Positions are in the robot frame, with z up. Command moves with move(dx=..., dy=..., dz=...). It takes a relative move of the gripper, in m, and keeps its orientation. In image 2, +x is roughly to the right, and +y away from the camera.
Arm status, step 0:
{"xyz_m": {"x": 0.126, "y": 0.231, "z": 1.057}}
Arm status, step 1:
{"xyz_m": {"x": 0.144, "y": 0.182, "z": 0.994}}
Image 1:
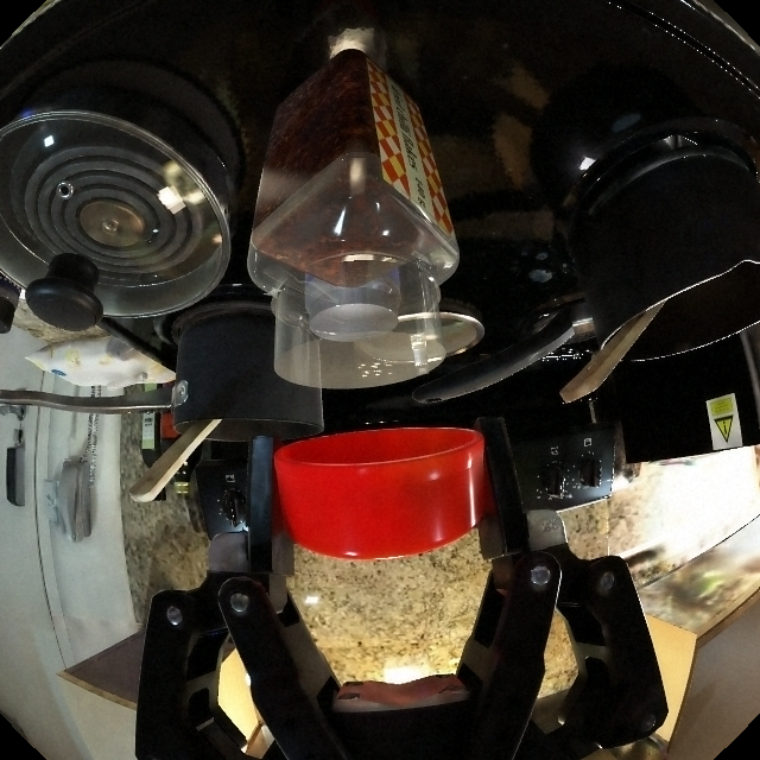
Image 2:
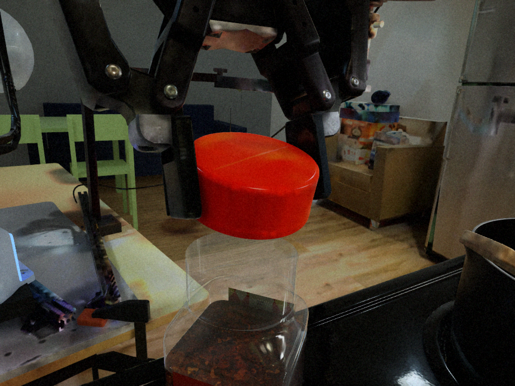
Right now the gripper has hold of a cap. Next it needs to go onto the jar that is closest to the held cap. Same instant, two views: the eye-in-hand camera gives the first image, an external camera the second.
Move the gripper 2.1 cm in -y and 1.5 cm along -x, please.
move(dx=-0.015, dy=-0.021, dz=0.000)

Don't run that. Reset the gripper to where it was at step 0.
move(dx=-0.018, dy=0.049, dz=0.063)

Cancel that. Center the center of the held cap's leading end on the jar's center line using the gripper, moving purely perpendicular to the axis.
move(dx=-0.001, dy=-0.005, dz=0.000)
